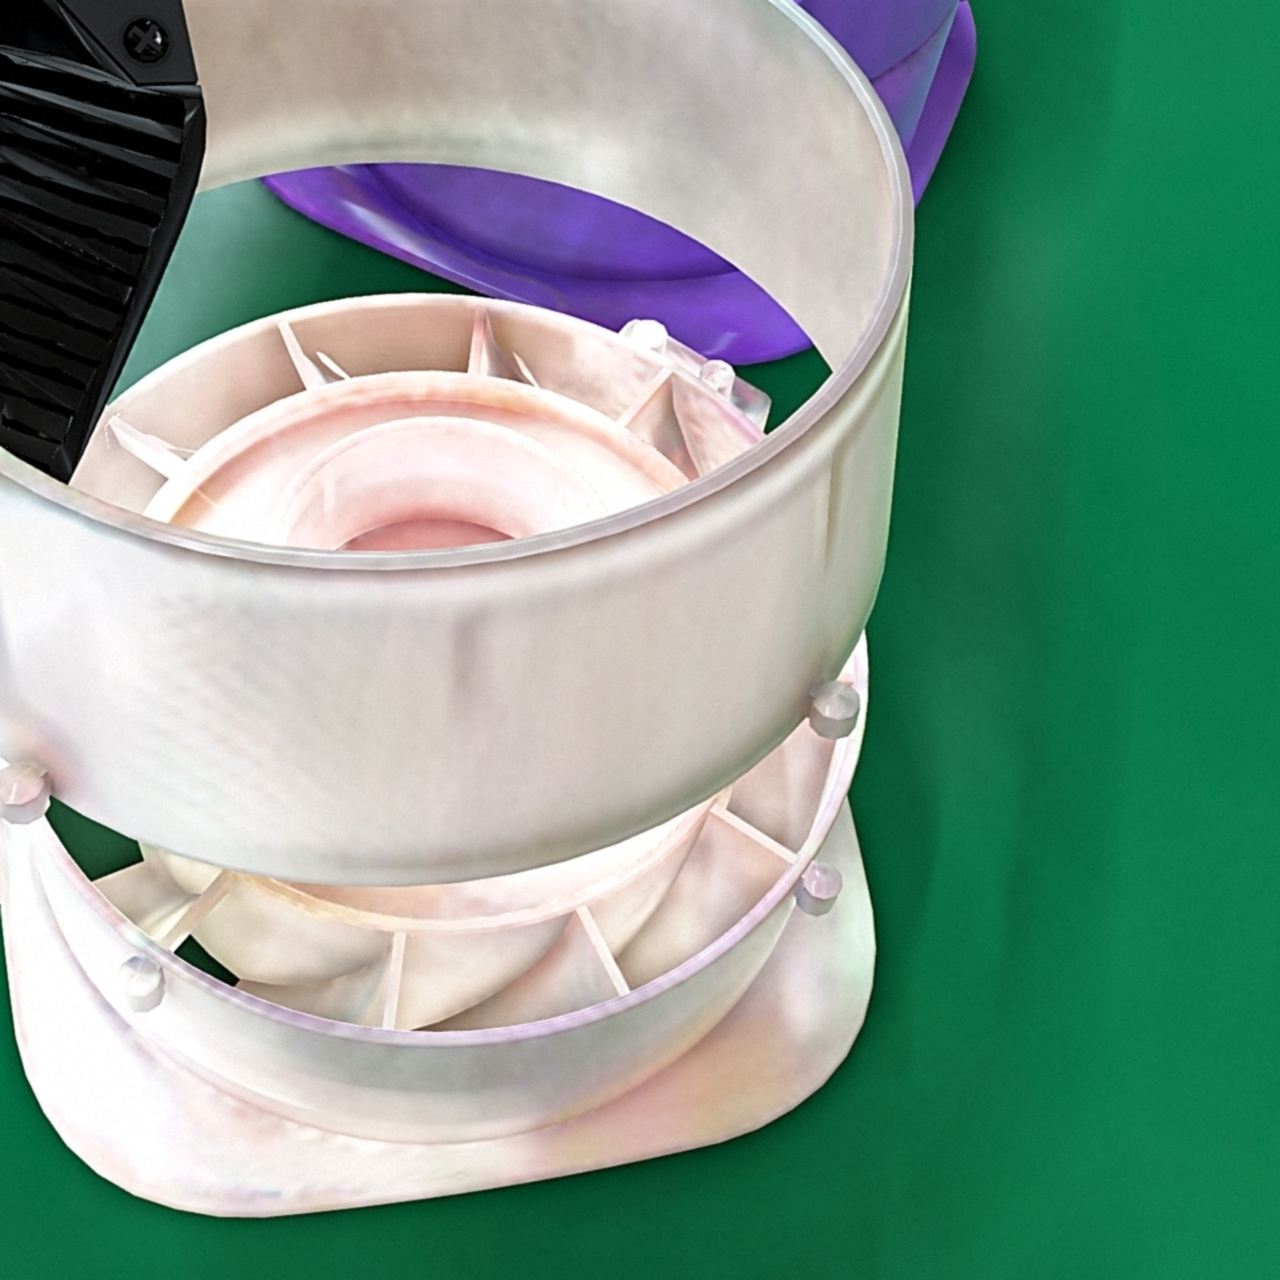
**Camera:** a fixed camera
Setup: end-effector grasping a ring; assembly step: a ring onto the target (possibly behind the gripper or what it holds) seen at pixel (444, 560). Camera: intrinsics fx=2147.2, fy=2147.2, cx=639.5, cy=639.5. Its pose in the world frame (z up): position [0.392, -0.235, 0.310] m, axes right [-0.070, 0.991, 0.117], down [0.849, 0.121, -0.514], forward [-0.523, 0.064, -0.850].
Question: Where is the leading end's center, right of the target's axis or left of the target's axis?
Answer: Left
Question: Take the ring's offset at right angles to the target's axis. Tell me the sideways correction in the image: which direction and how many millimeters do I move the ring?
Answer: Right, 7 mm
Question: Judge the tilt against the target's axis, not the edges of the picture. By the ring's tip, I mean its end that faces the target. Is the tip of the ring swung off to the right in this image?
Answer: Yes.
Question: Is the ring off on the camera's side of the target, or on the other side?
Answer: the camera's side
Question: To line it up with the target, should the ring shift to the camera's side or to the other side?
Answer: the other side
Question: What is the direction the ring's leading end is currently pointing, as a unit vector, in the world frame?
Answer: [0.13, 0.06, -0.99]
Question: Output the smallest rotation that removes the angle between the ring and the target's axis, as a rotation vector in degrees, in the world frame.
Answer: [-3, 7, 0]
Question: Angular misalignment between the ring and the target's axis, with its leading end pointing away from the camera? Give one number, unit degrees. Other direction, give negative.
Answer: -7
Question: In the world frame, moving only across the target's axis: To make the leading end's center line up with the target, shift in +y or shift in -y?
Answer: +y
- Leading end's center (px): (398, 469)
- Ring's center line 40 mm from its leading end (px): (391, 229)
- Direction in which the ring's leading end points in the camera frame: [-0.07, 0.62, 0.78]
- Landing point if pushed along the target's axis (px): (395, 561)
